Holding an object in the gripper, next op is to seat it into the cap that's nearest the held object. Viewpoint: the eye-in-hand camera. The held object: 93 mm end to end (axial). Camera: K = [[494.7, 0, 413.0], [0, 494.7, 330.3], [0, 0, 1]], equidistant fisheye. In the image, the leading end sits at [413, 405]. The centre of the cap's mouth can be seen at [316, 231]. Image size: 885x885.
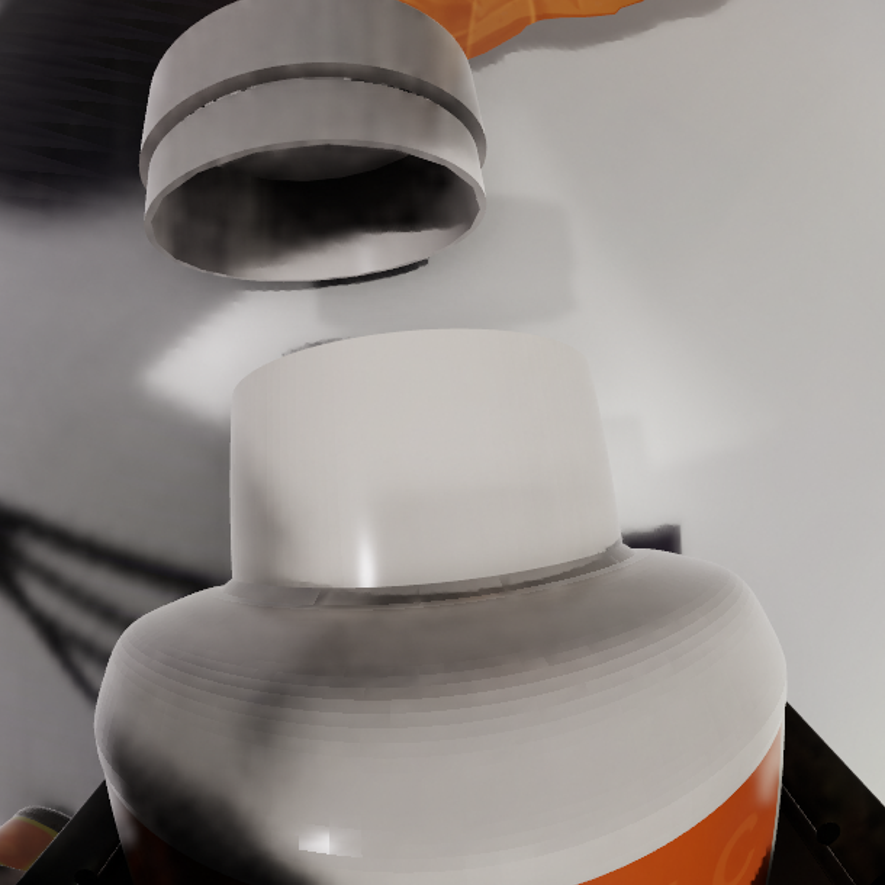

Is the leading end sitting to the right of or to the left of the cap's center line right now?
Right

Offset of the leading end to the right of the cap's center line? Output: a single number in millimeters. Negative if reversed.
8.1

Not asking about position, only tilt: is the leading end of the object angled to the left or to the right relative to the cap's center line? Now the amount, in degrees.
Right, 3°

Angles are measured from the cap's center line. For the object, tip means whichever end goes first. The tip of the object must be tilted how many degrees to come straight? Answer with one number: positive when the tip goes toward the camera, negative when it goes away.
+15°

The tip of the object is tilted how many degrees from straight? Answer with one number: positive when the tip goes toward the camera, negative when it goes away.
-15°

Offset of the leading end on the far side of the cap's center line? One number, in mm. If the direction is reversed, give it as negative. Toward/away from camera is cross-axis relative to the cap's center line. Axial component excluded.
-4.8

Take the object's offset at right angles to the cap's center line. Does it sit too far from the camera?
No.
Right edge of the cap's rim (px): [476, 219]
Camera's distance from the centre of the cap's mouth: 5.5 cm
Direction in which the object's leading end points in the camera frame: [-0.08, -0.90, 0.42]
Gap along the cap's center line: 19.7 mm
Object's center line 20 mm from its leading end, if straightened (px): [436, 609]
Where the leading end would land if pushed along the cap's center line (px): [391, 207]
